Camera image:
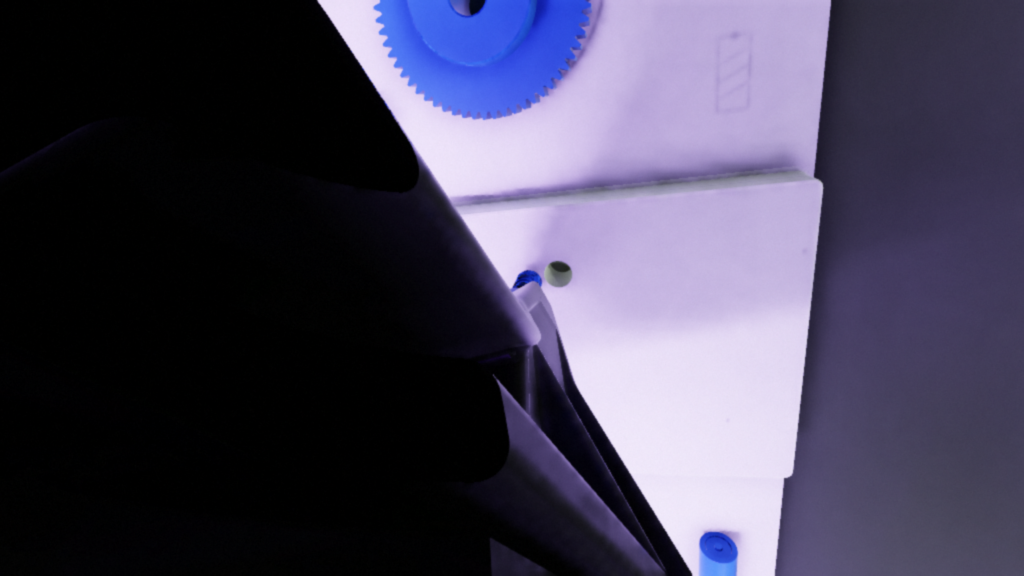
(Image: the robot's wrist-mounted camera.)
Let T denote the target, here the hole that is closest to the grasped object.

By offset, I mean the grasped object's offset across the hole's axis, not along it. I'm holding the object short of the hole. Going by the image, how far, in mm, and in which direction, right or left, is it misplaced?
8.0 mm, left
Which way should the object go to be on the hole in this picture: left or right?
right
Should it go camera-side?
Yes.
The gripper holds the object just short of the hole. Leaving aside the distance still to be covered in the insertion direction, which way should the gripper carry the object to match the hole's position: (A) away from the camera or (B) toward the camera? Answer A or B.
B
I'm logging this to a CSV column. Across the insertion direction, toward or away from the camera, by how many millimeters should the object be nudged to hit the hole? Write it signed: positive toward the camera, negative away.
4.1
